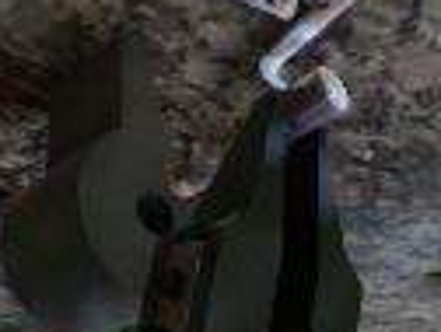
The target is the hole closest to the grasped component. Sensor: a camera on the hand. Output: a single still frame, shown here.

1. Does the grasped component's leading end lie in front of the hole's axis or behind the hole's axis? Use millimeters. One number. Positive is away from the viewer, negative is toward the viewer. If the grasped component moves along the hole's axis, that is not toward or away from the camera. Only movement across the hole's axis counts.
-3

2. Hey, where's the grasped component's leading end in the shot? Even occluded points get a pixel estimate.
(176, 178)

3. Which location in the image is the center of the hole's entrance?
(155, 213)

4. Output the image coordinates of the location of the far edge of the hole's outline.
(169, 205)

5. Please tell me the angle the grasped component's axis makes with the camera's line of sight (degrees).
51.5°

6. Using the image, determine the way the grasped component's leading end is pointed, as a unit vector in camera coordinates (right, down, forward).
[-0.72, 0.43, 0.55]

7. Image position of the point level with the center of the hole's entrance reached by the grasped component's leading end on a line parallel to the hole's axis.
(137, 200)

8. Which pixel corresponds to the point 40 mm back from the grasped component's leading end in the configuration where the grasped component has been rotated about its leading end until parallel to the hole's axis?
(313, 98)
